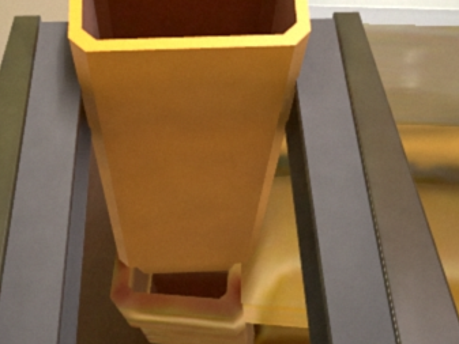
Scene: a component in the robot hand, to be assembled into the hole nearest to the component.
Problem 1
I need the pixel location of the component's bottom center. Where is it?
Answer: (185, 242)

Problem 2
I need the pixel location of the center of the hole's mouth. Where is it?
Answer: (179, 264)

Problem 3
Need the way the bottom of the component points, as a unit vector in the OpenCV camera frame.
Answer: [-0.02, 0.48, 0.88]

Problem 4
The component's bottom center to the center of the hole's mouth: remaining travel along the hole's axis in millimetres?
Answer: Hard to tell from nearly end-on: probably 0 to 15 mm. A look from the side would settle it.

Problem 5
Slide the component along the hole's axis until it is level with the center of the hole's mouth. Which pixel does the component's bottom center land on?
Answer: (187, 248)

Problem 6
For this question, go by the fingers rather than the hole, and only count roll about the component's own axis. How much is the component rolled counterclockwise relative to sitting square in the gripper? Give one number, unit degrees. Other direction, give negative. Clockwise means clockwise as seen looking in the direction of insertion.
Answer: 1

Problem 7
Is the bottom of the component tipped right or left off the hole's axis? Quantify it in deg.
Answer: 5° left

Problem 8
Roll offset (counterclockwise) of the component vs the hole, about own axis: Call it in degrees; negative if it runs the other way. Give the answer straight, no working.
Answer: 8

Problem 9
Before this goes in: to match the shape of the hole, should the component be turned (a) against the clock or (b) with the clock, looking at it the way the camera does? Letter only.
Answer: b

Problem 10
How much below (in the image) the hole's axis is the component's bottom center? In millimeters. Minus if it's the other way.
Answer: -4.3

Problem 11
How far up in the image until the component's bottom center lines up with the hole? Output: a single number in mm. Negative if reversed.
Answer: -4.3
